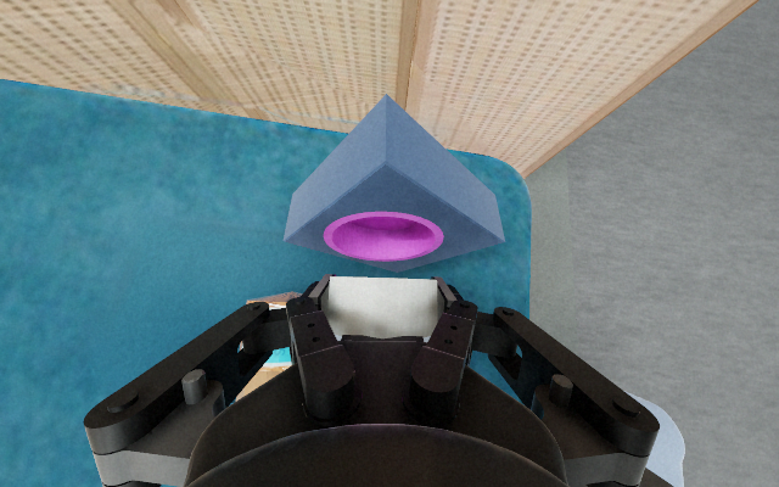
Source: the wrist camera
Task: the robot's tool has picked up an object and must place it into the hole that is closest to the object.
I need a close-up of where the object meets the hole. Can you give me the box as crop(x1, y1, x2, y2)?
crop(300, 170, 470, 340)
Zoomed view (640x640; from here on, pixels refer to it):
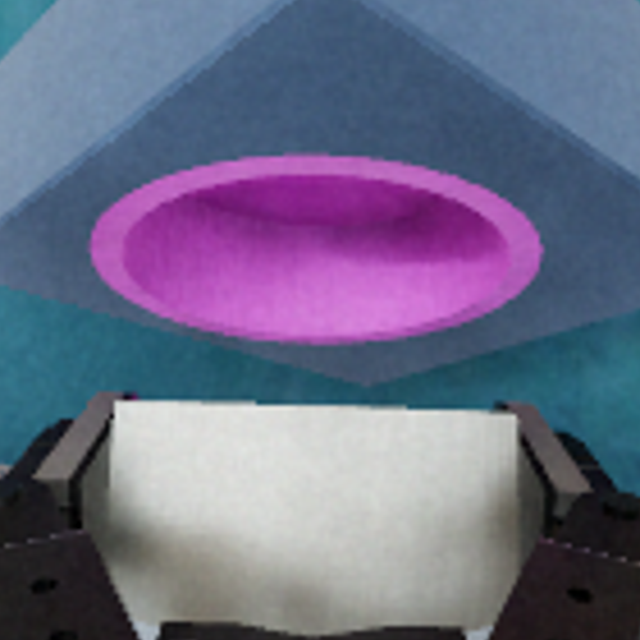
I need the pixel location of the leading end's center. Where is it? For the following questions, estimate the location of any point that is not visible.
[317, 409]
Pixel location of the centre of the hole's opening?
[316, 271]
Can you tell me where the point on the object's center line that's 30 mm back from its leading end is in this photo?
[311, 600]
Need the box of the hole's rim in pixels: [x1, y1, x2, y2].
[121, 174, 510, 335]
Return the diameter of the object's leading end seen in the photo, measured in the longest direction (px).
403 px
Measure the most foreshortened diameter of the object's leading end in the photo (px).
7 px
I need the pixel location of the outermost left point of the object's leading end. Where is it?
[120, 403]
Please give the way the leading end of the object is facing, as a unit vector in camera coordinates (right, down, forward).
[0.03, -0.99, 0.16]
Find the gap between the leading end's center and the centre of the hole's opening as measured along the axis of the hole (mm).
23 mm
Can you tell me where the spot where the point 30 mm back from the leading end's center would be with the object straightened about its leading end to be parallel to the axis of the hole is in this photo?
[314, 604]
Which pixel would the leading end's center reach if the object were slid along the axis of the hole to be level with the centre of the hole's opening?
[318, 280]
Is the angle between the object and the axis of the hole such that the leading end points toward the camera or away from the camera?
Toward
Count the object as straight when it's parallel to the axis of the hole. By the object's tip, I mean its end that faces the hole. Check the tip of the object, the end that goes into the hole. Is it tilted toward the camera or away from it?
Toward the camera
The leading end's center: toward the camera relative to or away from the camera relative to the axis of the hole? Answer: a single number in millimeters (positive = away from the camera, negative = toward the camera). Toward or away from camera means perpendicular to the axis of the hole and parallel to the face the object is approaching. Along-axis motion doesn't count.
4
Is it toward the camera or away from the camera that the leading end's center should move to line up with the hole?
Toward
